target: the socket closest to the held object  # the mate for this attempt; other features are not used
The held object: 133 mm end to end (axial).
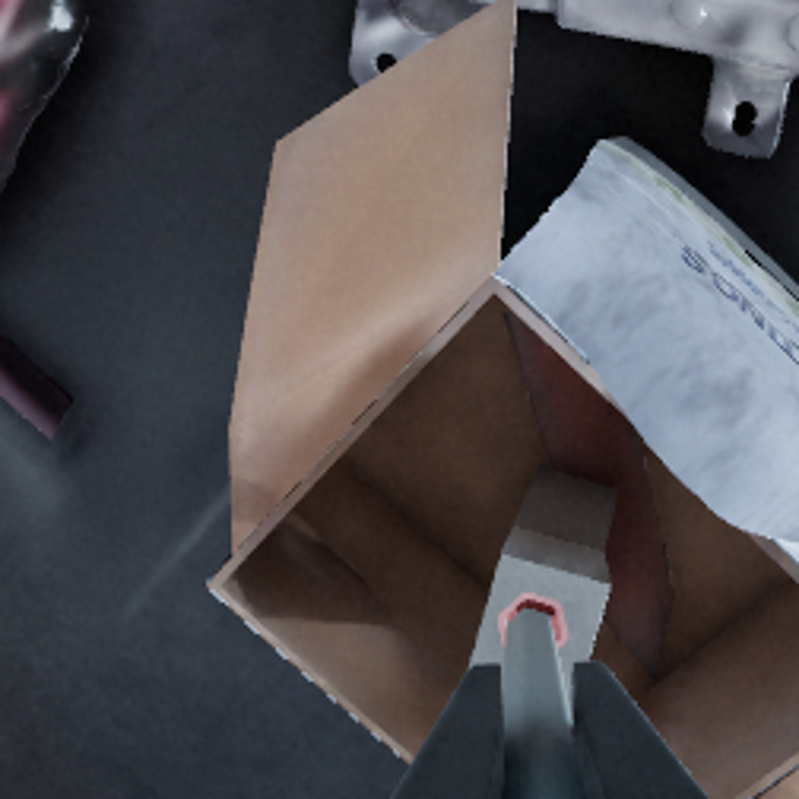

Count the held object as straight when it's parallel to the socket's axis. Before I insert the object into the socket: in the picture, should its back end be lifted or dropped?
Dropped
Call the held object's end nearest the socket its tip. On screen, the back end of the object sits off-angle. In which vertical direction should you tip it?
Down
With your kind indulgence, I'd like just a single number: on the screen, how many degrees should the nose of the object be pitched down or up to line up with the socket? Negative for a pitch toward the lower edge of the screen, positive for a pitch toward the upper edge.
+2°
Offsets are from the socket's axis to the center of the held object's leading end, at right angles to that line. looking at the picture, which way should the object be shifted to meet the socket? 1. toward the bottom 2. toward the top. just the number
1
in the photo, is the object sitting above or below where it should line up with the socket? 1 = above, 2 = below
1
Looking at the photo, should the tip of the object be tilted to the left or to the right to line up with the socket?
To the right.
